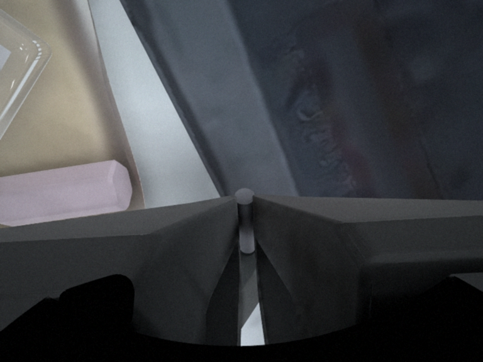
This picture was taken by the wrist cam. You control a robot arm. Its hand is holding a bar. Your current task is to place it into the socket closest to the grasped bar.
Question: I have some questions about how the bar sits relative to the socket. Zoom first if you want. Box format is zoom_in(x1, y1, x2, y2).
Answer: zoom_in(190, 190, 290, 290)
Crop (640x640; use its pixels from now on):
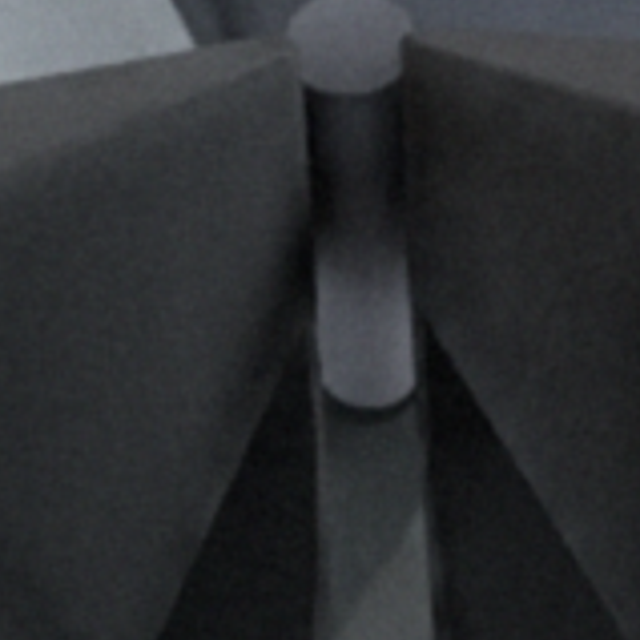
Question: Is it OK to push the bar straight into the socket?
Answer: Not yet. Move the bar 2 mm away from the camera. Then guide it straight in.
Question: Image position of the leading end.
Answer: (370, 359)
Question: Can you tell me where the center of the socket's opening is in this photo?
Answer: (365, 372)
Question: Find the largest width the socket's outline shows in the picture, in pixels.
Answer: 115 px
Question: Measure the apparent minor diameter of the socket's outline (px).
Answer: 105 px
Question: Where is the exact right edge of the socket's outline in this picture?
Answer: (423, 366)
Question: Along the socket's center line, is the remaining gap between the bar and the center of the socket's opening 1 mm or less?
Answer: no
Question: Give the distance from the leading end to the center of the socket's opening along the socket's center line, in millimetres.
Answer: 5 mm
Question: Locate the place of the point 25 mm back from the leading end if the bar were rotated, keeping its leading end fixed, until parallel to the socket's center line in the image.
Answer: (342, 71)
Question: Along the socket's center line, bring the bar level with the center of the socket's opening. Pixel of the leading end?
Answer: (374, 403)
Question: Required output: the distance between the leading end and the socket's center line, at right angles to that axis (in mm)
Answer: 2 mm
